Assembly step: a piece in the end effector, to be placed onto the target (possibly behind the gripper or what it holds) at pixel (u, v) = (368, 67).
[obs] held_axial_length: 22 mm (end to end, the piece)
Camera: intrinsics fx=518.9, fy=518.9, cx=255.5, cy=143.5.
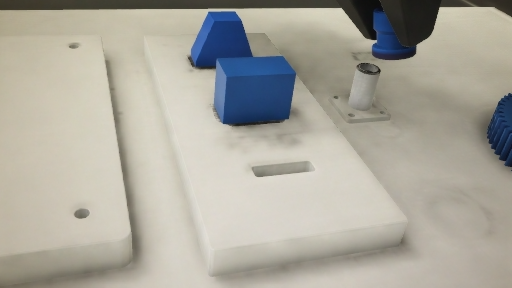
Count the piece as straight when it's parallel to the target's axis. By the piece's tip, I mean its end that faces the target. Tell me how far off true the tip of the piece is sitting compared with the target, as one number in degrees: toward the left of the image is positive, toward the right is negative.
-13°

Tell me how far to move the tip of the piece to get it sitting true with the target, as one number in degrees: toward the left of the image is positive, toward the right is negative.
13°

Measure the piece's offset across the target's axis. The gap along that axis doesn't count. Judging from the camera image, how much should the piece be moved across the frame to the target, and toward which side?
6.9 mm toward the left

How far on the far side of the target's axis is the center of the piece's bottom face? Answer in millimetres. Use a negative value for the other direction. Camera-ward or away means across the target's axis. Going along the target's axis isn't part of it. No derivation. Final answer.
-1.0

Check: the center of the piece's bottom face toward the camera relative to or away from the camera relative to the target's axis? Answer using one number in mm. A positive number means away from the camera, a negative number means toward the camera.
-1.0

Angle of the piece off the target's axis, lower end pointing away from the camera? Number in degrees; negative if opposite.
-6

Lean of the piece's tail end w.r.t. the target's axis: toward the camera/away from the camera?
away
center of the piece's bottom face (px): [393, 54]
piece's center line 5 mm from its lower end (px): [394, 39]
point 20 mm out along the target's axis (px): [382, 11]

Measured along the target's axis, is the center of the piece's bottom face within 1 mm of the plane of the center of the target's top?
no
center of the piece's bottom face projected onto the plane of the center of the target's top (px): [388, 73]
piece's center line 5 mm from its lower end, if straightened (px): [397, 40]
